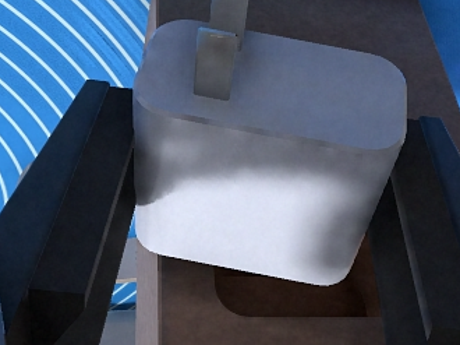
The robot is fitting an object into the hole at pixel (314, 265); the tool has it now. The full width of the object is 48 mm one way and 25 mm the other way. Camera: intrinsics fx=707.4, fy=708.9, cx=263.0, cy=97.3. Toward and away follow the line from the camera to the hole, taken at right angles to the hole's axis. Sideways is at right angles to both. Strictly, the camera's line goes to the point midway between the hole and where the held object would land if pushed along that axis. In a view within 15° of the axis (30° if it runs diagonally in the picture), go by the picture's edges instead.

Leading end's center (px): [247, 221]
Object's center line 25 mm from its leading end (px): [261, 151]
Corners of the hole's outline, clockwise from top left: [210, 215], [397, 221], [422, 316], [216, 317]
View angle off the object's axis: 34 deg
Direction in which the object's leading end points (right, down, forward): [-0.12, 0.68, 0.72]

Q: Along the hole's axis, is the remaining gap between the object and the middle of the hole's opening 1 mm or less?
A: No
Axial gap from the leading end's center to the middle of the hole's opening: 11.0 mm
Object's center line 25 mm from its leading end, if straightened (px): [273, 153]
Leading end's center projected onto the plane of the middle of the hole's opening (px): [237, 246]

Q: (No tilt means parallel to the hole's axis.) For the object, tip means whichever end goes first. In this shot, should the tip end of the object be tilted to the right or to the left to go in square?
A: It should be tilted to the left.

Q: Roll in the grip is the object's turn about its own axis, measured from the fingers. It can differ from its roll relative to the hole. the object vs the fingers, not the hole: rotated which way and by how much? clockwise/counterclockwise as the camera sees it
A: clockwise, 5°

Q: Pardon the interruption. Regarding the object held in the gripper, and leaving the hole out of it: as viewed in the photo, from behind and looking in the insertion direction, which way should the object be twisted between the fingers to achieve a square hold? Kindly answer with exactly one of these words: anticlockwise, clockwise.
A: anticlockwise

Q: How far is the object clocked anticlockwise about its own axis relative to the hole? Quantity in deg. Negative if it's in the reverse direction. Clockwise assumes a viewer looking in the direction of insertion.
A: -14

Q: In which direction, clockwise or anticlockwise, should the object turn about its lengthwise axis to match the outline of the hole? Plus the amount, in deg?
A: Anticlockwise, 14 deg
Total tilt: 6 deg
